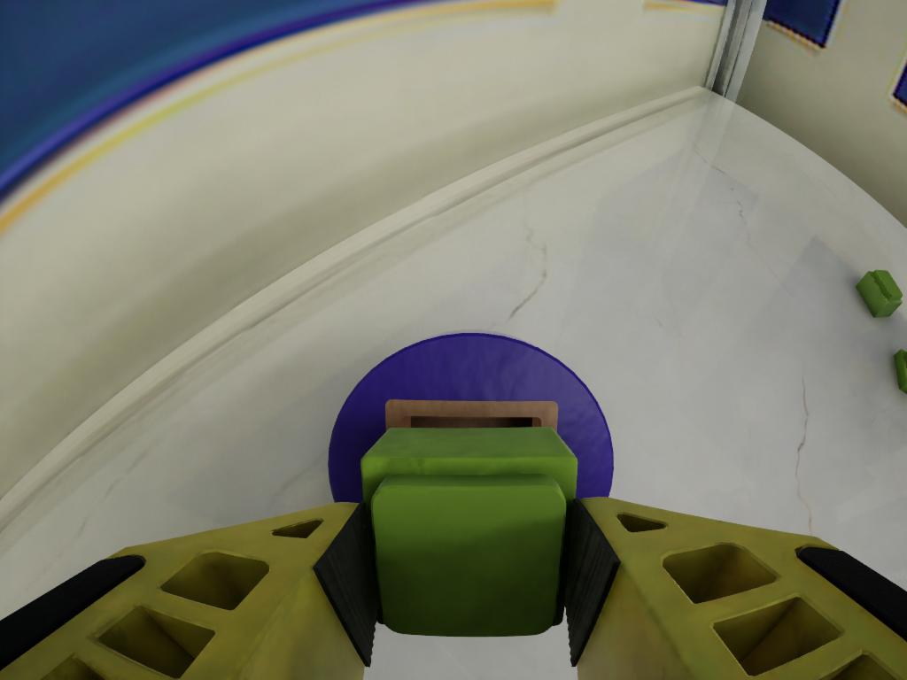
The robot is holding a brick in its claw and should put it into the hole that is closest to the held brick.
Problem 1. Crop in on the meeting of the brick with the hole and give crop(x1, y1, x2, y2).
crop(320, 290, 660, 630)
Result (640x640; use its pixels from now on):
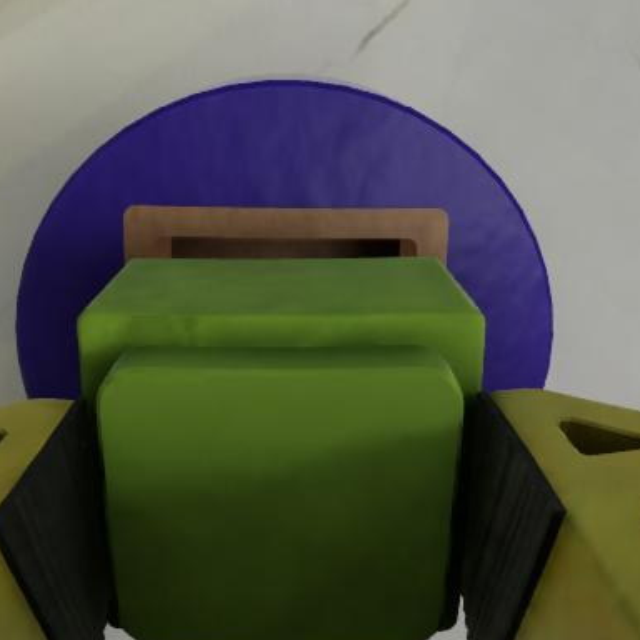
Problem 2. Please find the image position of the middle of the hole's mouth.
(283, 360)
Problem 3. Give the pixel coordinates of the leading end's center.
(284, 404)
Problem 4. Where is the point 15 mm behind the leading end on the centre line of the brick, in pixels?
(281, 472)
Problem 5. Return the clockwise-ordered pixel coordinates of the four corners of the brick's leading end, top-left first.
(125, 257), (441, 255), (427, 526), (141, 525)
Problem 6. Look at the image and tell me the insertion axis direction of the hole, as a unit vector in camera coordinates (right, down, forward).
[0.05, -0.07, 1.00]
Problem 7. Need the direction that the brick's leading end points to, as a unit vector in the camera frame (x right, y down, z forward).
[0.05, -0.02, 1.00]
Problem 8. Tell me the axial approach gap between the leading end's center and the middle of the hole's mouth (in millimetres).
20.8 mm
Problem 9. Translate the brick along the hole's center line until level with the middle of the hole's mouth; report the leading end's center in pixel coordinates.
(285, 332)
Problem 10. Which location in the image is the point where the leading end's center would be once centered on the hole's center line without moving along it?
(282, 437)
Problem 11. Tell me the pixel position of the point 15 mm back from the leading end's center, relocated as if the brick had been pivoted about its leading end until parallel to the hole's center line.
(282, 480)
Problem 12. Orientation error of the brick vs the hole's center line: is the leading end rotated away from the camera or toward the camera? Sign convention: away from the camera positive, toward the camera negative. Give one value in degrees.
3
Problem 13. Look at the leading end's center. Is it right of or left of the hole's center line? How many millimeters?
Right, 0.1 mm
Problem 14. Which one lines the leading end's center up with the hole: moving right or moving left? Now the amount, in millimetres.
Left, 0.1 mm
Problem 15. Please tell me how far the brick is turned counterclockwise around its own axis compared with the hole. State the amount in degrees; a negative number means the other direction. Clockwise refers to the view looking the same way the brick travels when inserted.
1
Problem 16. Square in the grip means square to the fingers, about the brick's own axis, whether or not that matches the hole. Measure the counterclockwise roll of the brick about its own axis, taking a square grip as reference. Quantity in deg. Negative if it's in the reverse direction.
-1
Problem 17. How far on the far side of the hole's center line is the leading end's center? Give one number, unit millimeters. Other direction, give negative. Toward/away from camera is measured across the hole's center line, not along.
-4.0
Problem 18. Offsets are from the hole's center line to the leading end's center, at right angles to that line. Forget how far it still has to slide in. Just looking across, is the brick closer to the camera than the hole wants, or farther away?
closer
